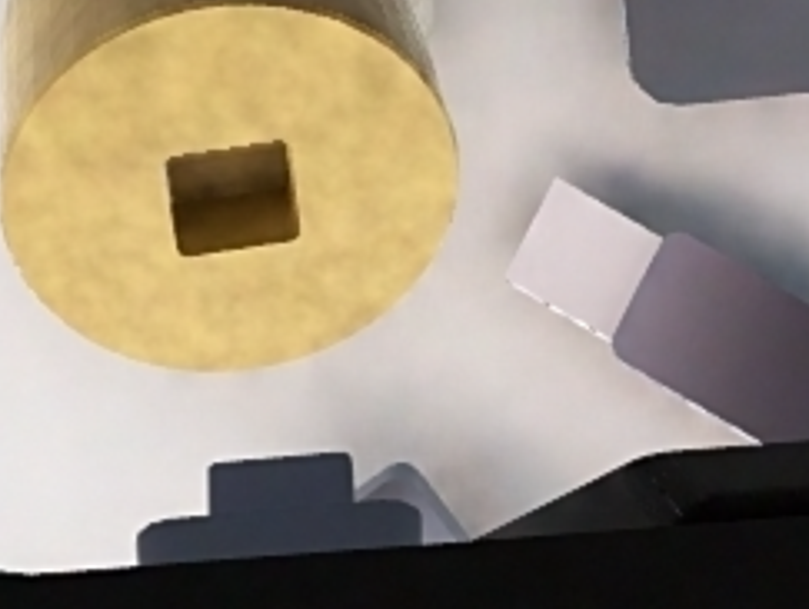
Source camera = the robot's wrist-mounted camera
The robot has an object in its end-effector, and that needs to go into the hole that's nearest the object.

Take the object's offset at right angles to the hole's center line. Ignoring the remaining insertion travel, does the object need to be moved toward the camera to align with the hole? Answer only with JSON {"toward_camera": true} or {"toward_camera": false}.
{"toward_camera": false}

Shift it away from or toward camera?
Away

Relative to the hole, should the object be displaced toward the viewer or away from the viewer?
Away from the viewer

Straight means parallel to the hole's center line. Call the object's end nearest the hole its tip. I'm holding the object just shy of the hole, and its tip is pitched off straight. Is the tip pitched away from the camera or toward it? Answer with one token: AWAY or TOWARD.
TOWARD

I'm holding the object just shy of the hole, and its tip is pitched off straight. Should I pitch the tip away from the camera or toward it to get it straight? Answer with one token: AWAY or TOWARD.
AWAY

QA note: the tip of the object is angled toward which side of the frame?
Right

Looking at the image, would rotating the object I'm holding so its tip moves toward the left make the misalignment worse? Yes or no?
No

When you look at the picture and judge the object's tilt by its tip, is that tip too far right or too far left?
The tip is too far right.
